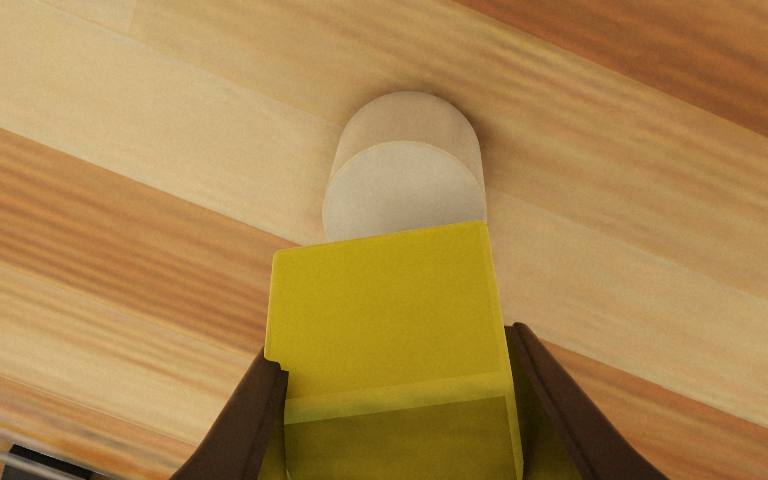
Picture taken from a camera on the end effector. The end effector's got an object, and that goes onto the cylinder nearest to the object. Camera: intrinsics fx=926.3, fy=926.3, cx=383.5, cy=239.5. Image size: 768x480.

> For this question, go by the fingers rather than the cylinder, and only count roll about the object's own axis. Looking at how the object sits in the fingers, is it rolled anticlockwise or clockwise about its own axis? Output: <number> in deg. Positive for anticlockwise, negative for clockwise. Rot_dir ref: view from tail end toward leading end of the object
+11.2
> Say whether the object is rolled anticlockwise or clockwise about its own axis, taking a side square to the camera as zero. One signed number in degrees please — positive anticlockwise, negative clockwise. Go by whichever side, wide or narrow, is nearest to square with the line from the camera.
+7.7
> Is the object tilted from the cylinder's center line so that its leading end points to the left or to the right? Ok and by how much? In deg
left, 5.2 deg
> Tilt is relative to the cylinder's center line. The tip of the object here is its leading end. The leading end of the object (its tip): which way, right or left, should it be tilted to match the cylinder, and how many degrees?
Right, 5.2°
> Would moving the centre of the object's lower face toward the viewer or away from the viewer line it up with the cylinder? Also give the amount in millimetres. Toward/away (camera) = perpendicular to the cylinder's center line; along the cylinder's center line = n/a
0.0 mm
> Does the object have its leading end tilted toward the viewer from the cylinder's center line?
yes
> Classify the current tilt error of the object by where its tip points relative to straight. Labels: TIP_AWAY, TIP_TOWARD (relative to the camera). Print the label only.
TIP_TOWARD
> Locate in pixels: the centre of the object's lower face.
[395, 305]
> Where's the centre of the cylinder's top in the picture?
[404, 219]
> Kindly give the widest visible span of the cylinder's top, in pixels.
166 px
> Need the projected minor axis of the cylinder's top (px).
150 px
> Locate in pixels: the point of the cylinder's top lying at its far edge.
[398, 292]
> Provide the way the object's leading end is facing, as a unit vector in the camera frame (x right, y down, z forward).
[-0.02, -0.66, 0.75]
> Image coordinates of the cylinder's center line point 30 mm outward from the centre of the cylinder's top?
[397, 305]
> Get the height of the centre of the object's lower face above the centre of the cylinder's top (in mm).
29.9 mm
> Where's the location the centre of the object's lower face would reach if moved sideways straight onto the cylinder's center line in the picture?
[397, 305]
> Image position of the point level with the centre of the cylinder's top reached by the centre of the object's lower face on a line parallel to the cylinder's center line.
[402, 219]
